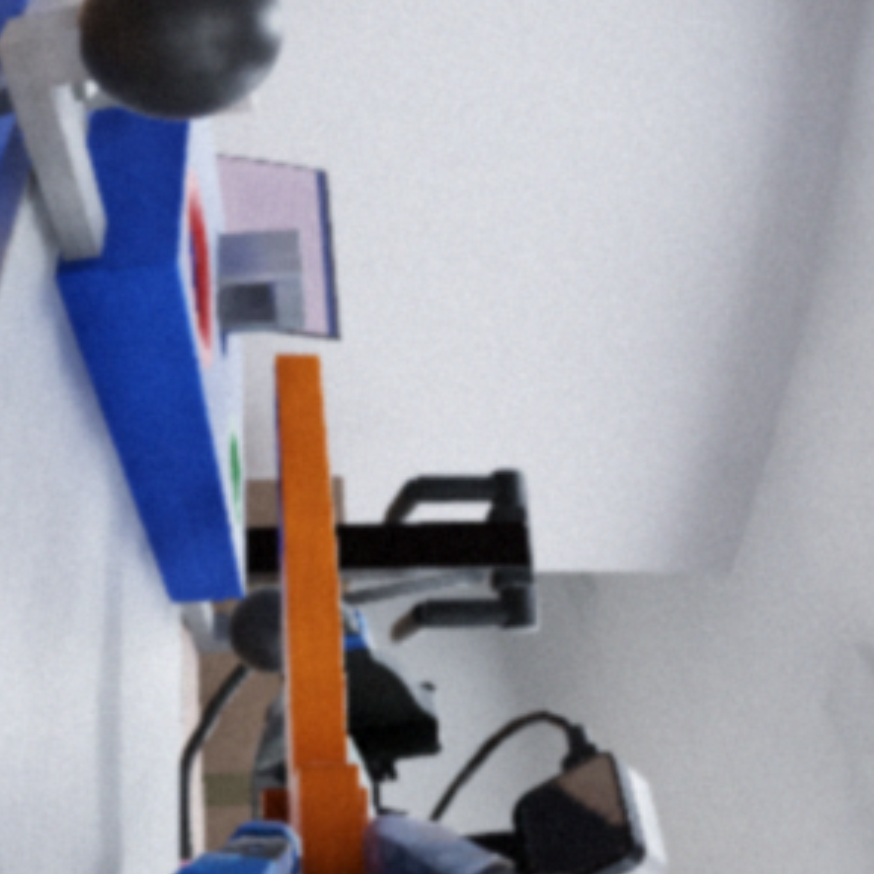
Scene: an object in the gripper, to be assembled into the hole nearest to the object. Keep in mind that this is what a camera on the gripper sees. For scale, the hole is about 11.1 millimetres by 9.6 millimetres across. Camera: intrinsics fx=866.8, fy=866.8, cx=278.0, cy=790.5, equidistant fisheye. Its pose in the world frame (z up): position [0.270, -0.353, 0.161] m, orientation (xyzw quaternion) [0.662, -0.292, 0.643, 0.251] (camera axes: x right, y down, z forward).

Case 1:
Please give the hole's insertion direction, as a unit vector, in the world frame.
[0.87, 0.49, 0.00]
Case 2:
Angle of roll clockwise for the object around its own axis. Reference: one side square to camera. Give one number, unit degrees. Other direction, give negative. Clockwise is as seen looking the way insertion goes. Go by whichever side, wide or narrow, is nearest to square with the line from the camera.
6
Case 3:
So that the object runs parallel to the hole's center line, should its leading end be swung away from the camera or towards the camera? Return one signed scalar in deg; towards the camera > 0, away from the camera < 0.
-7
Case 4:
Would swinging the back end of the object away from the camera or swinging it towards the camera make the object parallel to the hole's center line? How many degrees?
7 degrees towards
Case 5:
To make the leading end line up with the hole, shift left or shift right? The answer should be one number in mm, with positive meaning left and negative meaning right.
9.8
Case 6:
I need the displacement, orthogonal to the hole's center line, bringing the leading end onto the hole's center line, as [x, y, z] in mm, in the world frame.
[-0.1, 0.2, -9.8]
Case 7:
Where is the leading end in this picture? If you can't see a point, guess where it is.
(296, 360)
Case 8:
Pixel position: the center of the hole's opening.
(241, 304)
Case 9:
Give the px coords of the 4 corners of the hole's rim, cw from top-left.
(209, 288), (269, 284), (273, 320), (215, 324)
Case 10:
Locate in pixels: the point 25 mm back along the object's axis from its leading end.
(302, 476)
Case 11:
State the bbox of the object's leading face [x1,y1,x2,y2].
[273, 352, 320, 369]
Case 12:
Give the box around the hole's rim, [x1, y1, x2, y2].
[209, 284, 273, 324]
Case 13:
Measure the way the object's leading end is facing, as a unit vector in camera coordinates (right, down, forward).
[-0.03, -0.99, 0.16]
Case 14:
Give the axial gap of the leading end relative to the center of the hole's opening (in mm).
16.4
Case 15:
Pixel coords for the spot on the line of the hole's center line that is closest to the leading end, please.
(242, 363)
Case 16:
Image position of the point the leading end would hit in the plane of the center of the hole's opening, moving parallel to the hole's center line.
(293, 302)
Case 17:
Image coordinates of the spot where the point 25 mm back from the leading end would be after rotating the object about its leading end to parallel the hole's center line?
(302, 467)
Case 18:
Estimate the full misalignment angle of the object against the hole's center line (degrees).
7
